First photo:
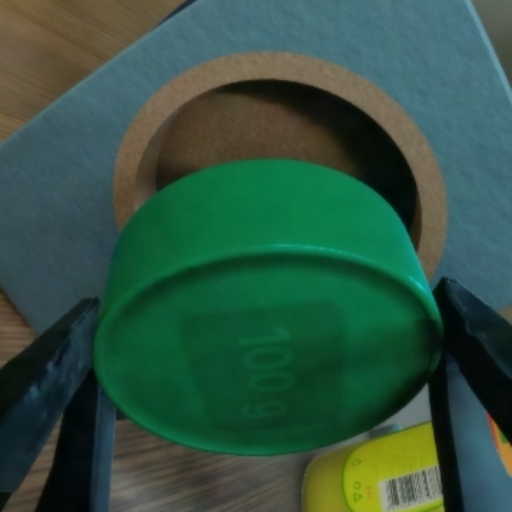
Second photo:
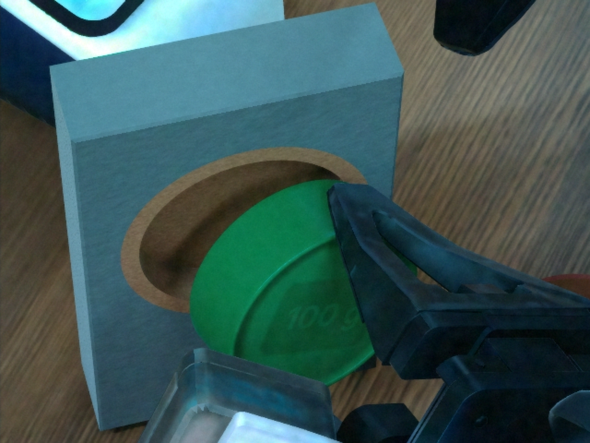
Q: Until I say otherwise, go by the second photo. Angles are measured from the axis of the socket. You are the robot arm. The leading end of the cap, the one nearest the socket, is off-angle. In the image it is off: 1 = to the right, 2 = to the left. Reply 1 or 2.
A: 2

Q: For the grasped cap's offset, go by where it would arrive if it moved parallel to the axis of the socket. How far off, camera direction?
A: 6.5 mm too far from the camera.

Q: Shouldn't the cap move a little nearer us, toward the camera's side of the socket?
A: Yes

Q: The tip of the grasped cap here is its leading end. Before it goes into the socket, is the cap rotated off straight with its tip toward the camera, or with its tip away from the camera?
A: It's rotated with its tip away from the camera.

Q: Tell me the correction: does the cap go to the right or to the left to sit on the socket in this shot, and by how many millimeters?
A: To the left, 7.4 millimeters

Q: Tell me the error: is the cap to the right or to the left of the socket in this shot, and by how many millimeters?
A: To the right, 7.4 millimeters
